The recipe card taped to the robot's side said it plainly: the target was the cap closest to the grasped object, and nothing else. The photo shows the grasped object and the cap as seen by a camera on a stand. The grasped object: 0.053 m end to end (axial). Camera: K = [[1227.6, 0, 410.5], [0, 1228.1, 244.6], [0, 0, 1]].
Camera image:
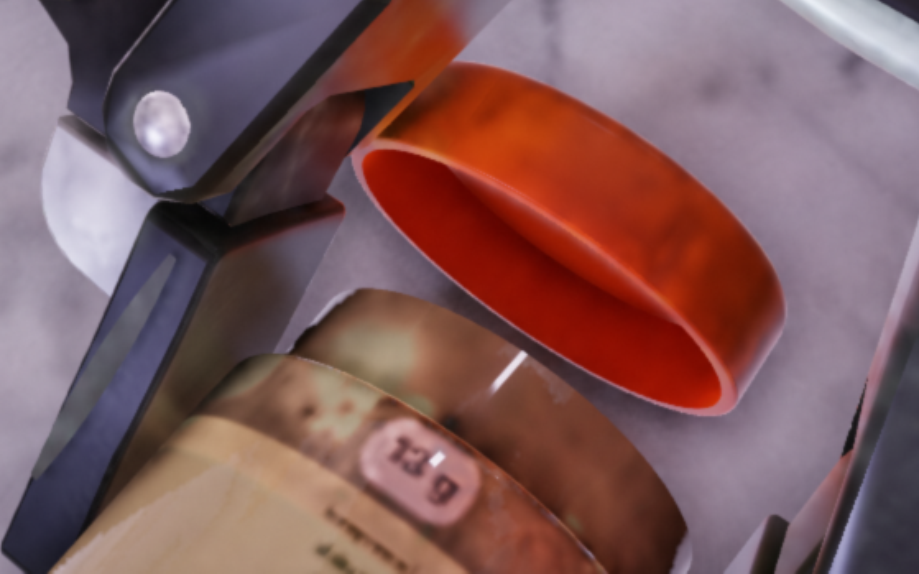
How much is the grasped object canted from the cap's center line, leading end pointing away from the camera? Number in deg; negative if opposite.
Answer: 13
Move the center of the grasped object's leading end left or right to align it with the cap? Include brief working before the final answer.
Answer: Leading end at (495, 444), cap at (533, 283)
Gap along the axis ≈ 14.9 mm
Pushed straight in, it lands at (584, 312)
Its miss has a component of 58.6 px right
Scale that way ≈ 10.69 px/mm
Offset = 58.6 / 10.69 = 5.5 mm
Answer: left
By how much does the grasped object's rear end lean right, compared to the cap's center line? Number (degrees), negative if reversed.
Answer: -3
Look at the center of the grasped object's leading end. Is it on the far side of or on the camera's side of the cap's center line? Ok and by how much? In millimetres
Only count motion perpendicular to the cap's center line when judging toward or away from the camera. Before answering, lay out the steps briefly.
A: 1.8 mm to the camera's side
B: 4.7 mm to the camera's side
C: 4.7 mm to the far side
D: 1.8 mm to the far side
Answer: Leading end at (495, 444), cap at (533, 283)
Gap along the axis ≈ 14.9 mm
Pushed straight in, it lands at (584, 312)
Its miss has a component of 4.7 px towards the camera
Scale that way ≈ 2.68 px/mm
Offset = 4.7 / 2.68 = 1.8 mm
Answer: A
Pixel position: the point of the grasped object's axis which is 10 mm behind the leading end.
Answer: (431, 530)
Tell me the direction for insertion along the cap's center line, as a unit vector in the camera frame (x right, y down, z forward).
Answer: [0.57, -0.79, 0.22]
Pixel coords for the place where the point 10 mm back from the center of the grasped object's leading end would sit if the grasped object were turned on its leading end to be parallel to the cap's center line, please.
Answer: (432, 537)
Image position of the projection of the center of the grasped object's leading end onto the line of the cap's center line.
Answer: (444, 411)
